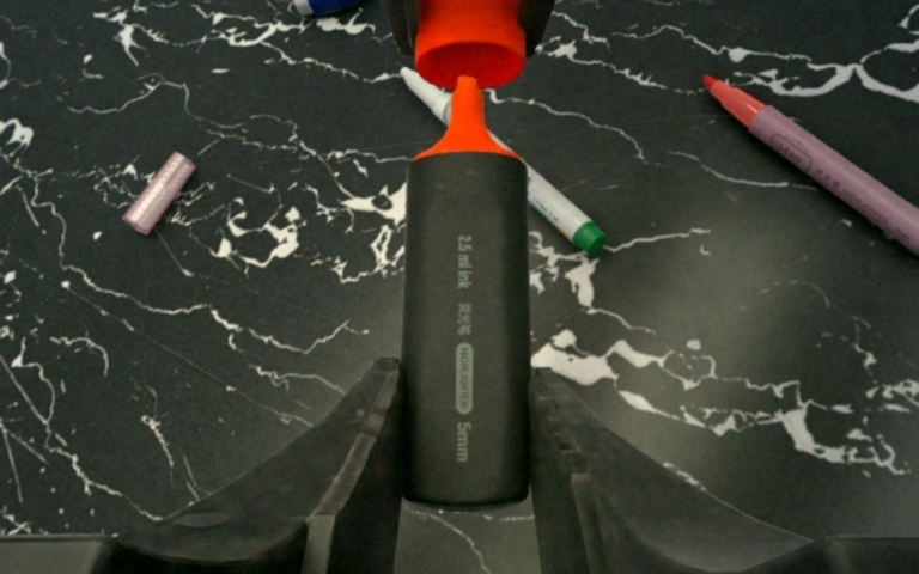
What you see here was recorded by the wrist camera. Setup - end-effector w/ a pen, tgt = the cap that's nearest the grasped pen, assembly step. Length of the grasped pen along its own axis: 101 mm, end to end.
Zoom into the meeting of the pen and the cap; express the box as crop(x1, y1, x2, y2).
crop(350, 30, 530, 210)
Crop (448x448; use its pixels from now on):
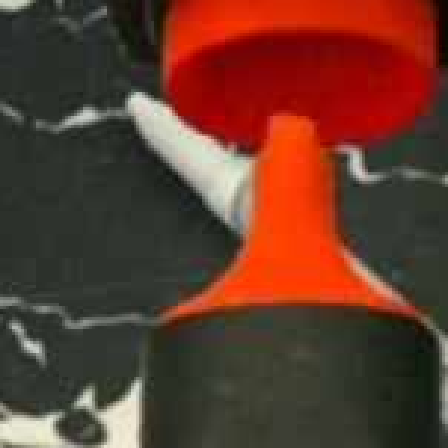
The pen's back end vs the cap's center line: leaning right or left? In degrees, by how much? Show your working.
Leading end at (292, 113)
30 mm back along its center line: (290, 377)
If it were straight, that would be at (284, 362)
The difference has a component of 6.3 px right
At about 11.01 px/mm, that's 6.3 / 11.01 = 0.6 mm
Its back end leans asin(0.6 / 30) = 1° that way, so its leading end points left
Answer: 1° right
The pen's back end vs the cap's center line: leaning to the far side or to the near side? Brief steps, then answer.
If it were straight, the pen would be seen about 46° from end-on
It's seen about 51° from end-on
Its back end leans 51 - 46 = 5° to the far side, so its leading end points to the near side
Answer: Far side
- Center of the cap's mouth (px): (298, 91)
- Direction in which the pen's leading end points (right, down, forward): [0.01, -0.92, 0.39]
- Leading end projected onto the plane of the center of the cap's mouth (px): (292, 92)
